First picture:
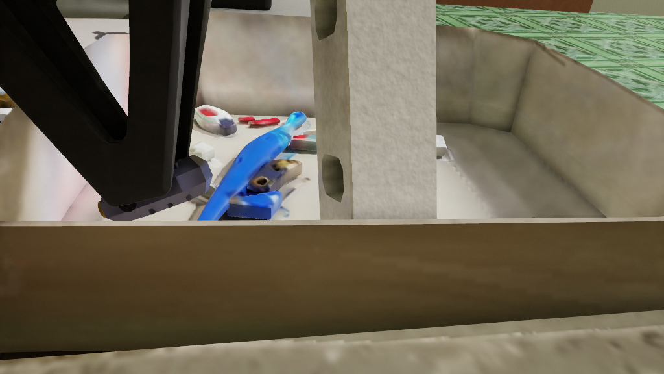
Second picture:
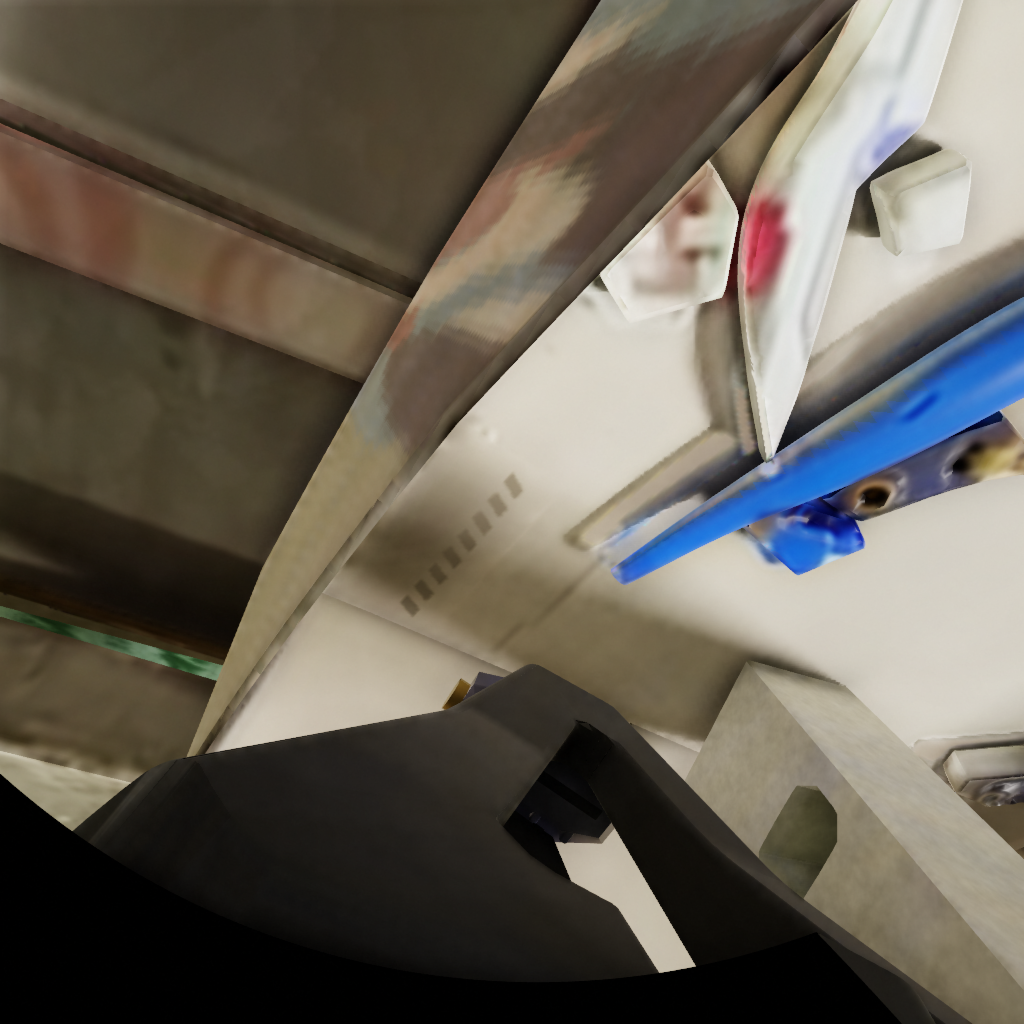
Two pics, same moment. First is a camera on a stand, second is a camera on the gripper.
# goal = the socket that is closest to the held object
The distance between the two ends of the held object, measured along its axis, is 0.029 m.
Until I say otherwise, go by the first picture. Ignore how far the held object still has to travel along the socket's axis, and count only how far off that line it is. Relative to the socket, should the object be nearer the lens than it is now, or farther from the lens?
Nearer
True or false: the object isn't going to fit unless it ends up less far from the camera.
True
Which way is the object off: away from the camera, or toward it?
away
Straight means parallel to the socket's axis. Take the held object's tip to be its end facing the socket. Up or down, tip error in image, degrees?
Up 16°
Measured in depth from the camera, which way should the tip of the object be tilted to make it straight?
Away from the camera
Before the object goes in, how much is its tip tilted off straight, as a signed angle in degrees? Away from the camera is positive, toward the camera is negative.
-15°
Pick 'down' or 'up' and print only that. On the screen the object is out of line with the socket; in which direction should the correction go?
down
